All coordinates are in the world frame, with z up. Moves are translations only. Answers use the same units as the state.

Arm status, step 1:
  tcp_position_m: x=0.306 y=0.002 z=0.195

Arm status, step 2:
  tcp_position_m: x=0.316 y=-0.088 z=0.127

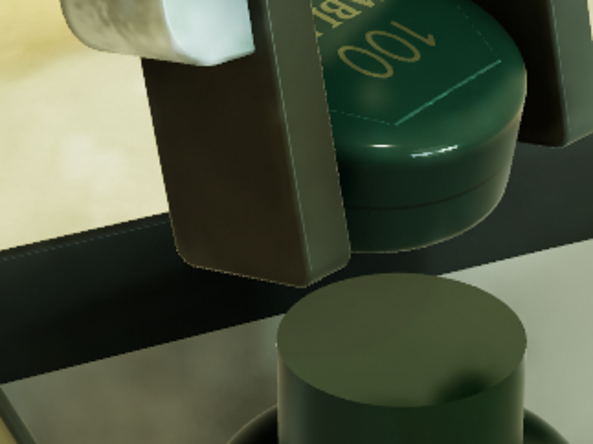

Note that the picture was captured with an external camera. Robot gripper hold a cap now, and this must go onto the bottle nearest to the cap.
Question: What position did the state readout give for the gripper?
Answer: x=0.316 y=-0.088 z=0.127

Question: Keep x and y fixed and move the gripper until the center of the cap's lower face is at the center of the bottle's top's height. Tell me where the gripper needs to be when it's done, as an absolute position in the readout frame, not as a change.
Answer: x=0.316 y=-0.088 z=0.104

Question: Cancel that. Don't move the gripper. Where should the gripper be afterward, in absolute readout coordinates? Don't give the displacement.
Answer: x=0.316 y=-0.088 z=0.127

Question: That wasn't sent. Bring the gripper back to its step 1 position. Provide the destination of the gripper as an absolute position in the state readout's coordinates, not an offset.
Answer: x=0.306 y=0.002 z=0.195
